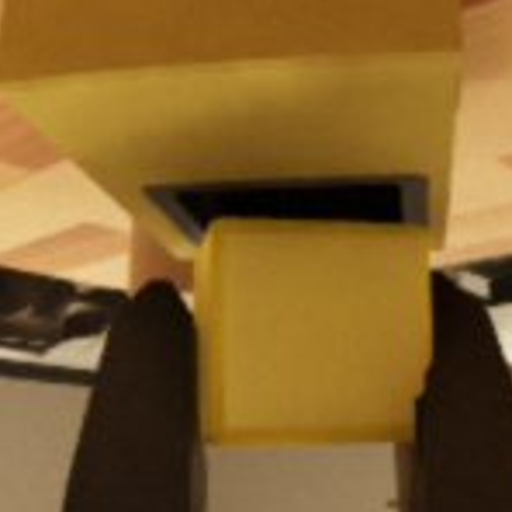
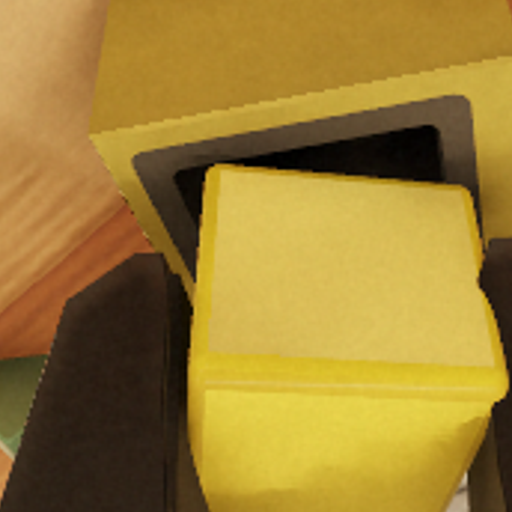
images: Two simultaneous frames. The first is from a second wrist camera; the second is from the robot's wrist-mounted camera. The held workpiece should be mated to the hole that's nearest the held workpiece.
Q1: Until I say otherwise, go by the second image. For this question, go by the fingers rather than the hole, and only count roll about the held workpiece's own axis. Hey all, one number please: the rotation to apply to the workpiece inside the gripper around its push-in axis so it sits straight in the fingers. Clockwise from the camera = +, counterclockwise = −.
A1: -10.3°

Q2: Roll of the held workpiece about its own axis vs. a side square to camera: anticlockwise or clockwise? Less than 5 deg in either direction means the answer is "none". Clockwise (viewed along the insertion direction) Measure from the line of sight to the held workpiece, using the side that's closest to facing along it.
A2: Clockwise

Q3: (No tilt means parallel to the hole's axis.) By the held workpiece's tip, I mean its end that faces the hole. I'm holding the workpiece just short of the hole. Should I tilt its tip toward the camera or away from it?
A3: Toward the camera.

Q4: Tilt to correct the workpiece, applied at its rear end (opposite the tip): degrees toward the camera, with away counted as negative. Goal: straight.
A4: -3.4°

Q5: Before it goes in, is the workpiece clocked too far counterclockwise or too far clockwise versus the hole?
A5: clockwise

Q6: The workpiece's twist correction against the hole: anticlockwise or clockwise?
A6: The twist correction is anticlockwise.

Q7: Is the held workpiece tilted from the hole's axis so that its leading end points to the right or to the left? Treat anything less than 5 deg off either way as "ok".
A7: ok

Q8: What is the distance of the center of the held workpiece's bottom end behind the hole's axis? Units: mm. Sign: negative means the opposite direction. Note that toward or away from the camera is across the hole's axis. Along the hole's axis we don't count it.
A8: 0

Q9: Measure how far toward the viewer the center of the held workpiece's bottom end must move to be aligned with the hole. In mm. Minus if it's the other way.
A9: 0
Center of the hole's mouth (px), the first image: (298, 219)
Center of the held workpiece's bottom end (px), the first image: (302, 239)
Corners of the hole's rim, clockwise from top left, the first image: (170, 192), (400, 183), (404, 242), (219, 248)
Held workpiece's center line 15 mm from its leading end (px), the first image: (303, 342)
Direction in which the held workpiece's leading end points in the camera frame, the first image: [-0.03, -0.99, 0.13]
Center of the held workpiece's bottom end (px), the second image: (326, 254)
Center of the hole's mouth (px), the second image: (328, 233)
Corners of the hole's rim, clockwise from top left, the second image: (169, 171), (439, 122), (460, 285), (242, 320)
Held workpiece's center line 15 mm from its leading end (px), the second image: (329, 351)
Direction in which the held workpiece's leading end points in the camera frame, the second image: [-0.06, -0.77, 0.63]
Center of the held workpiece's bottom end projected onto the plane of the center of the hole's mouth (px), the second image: (324, 235)
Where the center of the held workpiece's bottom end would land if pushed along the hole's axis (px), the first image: (302, 218)

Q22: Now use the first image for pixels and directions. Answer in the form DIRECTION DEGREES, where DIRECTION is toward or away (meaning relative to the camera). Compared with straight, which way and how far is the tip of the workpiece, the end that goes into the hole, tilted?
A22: toward 3.4

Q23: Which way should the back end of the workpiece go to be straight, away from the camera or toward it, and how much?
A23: Toward the camera, 3.4 degrees.
